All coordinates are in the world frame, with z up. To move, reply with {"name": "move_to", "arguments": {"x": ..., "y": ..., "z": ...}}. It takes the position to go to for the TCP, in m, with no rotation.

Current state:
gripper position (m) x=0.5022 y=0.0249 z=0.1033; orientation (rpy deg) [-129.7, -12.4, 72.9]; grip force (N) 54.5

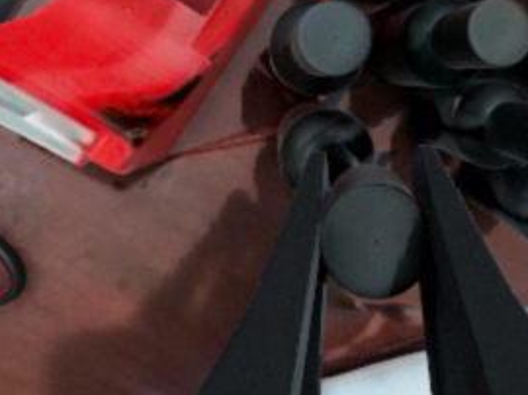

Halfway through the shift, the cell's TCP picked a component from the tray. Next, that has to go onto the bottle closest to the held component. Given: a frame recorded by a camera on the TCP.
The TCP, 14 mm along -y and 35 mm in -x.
{"name": "move_to", "arguments": {"x": 0.4672, "y": 0.0109, "z": 0.1033}}
